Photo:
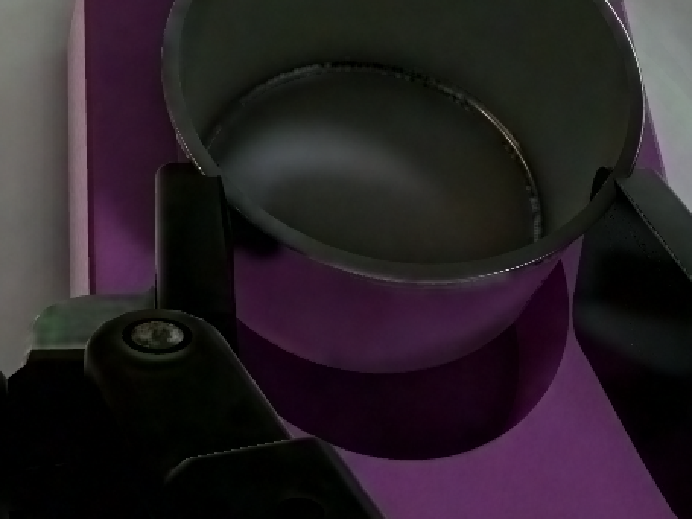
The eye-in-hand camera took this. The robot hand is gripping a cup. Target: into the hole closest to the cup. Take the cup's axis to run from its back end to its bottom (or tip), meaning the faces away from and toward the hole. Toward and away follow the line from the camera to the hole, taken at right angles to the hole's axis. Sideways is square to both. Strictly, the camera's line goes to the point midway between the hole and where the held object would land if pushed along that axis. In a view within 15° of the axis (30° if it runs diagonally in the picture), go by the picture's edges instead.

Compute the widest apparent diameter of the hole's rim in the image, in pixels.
394 px
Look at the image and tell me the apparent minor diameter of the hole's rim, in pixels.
330 px
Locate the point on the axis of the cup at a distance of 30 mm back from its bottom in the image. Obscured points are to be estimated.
[403, 71]
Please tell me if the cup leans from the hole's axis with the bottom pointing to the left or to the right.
Right
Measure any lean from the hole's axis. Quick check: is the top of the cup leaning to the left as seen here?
Yes.
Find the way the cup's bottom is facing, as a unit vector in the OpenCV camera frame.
[-0.05, 0.55, 0.84]
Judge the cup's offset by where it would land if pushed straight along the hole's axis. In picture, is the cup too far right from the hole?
No
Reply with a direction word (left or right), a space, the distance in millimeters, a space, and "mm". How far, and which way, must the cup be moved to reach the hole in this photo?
right 6 mm
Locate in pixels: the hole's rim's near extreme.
[293, 425]
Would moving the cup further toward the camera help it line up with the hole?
Yes
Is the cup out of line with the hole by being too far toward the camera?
No
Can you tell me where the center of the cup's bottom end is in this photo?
[364, 210]
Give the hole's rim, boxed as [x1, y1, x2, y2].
[193, 107, 569, 460]
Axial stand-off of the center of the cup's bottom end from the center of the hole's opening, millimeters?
8 mm
